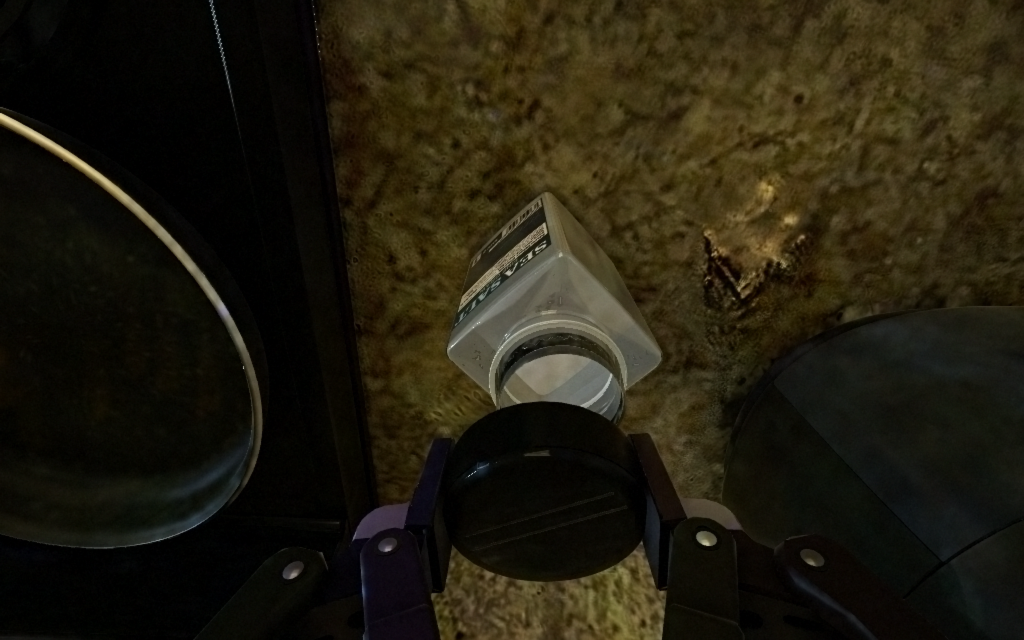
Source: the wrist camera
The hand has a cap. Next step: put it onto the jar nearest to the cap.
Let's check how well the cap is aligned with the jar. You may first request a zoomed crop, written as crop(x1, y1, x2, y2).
crop(360, 220, 730, 590)
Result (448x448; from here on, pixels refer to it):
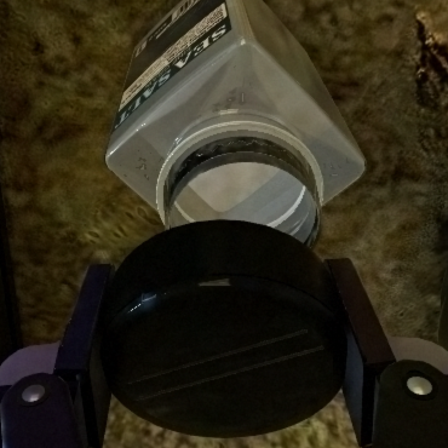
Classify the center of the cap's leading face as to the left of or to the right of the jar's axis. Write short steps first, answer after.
Leading end at (221, 301), jar at (243, 226)
Gap along the axis ≈ 35.4 mm
Pushed straight on, it lands at (215, 215)
Its miss has a component of 26.3 px to the left
Scale that way ≈ 3.27 px/mm
Offset = 26.3 / 3.27 = 8.0 mm
So: Left
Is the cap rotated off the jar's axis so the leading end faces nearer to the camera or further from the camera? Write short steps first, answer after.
If it were straight, the cap would be seen about 45° from end-on
It's seen about 50° from end-on
Its rear end leans 50 - 45 = 5° further from the camera, so its leading end points nearer to the camera
So: Nearer
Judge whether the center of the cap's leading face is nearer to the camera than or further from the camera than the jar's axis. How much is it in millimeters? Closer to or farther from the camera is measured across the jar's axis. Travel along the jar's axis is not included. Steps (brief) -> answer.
Leading end at (221, 301), jar at (243, 226)
Gap along the axis ≈ 35.4 mm
Pushed straight on, it lands at (215, 215)
Its miss has a component of 13.2 px nearer to the camera
Scale that way ≈ 2.65 px/mm
Offset = 13.2 / 2.65 = 5.0 mm
So: Nearer, 5.0 mm
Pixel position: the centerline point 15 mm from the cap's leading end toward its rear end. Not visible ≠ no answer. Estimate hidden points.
(223, 355)
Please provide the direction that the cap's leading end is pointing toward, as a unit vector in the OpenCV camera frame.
[0.02, -0.53, 0.85]
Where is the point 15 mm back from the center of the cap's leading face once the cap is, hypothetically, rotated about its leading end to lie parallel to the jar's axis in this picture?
(224, 350)
